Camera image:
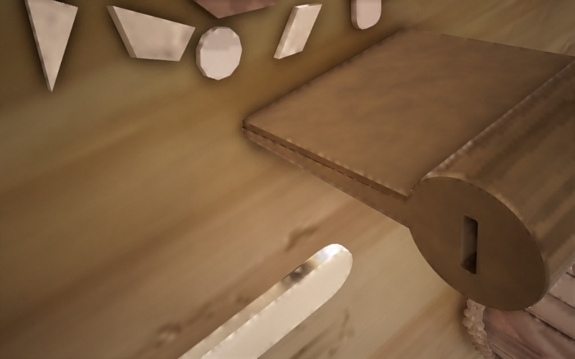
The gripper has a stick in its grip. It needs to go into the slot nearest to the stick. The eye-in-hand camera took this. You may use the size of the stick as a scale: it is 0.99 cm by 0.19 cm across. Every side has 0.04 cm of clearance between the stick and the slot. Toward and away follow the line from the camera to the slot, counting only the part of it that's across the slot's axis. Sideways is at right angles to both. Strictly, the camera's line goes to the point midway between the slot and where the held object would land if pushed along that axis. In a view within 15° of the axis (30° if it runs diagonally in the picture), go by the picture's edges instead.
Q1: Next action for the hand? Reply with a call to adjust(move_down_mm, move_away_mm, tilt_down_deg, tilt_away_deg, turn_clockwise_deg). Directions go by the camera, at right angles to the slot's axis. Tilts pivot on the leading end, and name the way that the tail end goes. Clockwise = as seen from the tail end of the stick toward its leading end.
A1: adjust(9.6, -3.5, 0, -1, -10)
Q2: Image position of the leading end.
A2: [348, 256]
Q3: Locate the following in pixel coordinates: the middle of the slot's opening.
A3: [468, 245]
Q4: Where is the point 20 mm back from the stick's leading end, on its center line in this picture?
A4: [237, 344]
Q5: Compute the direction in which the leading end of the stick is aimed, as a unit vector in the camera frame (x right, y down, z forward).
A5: [0.75, -0.50, 0.43]
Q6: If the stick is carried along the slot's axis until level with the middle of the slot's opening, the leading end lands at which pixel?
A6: [413, 205]
